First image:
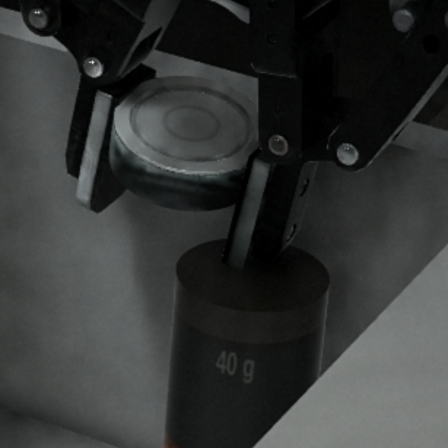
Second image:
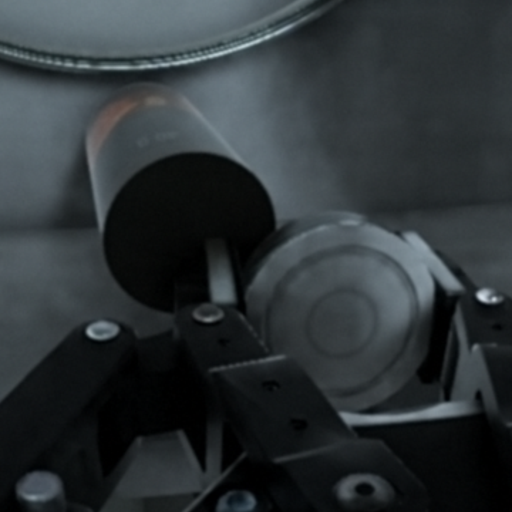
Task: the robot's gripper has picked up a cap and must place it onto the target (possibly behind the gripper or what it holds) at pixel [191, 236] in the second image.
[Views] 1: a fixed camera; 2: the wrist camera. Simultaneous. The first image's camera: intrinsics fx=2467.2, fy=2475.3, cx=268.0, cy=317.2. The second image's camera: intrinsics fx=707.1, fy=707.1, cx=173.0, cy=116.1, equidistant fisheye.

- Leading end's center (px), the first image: (185, 161)
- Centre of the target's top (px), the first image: (252, 273)
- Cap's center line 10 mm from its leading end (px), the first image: (190, 131)
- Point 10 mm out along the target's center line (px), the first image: (255, 239)
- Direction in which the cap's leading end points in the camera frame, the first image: [-0.14, 0.74, 0.66]
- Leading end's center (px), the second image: (327, 304)
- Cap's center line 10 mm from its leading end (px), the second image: (339, 319)
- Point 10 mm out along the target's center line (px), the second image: (200, 254)
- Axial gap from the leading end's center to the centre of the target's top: 21.6 mm
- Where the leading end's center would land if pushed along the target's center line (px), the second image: (296, 262)
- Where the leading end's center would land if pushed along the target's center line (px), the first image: (180, 234)

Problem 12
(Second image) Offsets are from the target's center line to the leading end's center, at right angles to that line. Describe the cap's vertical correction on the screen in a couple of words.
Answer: Move it up

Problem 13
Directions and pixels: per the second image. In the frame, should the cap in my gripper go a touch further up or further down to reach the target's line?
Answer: up

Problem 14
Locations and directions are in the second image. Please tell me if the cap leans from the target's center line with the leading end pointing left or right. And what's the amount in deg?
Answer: 8° right

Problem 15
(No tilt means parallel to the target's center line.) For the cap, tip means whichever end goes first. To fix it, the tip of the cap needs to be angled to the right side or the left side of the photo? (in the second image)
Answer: It needs to be angled to the left side.

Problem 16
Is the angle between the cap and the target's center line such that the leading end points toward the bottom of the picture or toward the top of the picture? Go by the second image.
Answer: Down

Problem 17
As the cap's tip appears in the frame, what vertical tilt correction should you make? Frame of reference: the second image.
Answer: Tip tilted up
